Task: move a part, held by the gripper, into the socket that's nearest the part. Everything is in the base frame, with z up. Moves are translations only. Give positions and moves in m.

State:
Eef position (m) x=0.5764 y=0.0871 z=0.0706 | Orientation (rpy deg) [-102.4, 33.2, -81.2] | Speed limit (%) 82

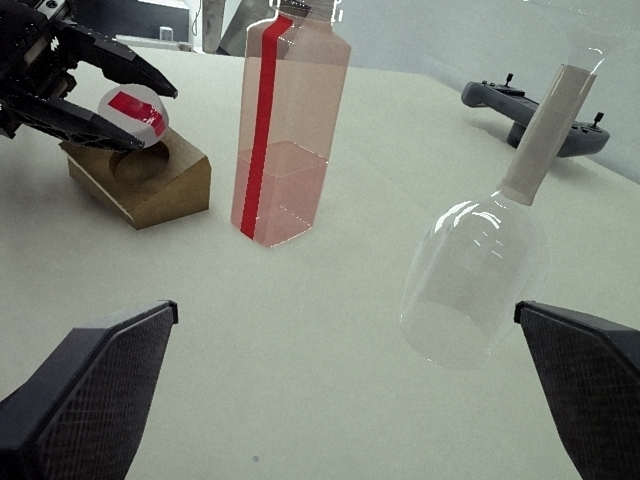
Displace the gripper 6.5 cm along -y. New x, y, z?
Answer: x=0.5764 y=0.0221 z=0.0706
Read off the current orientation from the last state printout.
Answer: [-102.4, 33.2, -81.2]
